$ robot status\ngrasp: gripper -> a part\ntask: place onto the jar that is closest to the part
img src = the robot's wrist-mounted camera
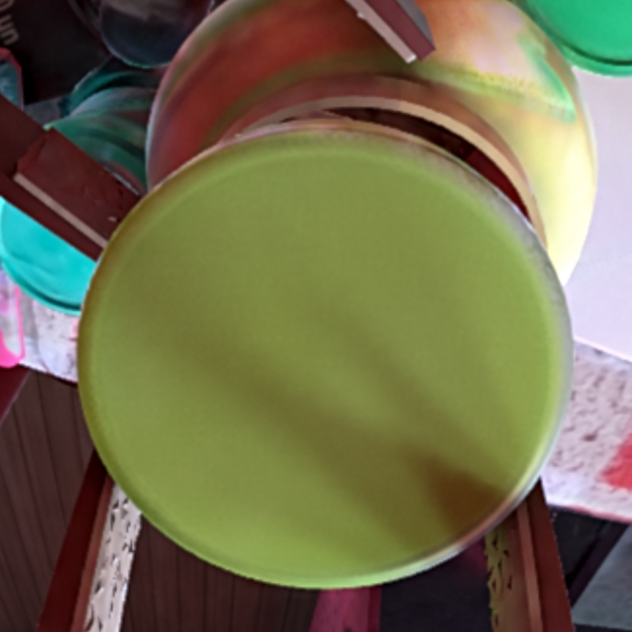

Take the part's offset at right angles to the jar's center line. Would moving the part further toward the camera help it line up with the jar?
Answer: Yes
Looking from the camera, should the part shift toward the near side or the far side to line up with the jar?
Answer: Near side
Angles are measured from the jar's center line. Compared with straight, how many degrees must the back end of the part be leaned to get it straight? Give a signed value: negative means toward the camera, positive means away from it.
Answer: +17°
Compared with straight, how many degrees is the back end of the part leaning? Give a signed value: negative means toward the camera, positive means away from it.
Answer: -17°
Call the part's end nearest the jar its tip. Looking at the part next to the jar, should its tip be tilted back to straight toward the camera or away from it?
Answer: Its tip should be tilted back toward the camera.
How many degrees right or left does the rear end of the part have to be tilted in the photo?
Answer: 4° left.
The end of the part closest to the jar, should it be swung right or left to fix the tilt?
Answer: It should be swung right.
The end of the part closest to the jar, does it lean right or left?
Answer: It leans left.
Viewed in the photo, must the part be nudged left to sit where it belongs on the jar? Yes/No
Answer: No
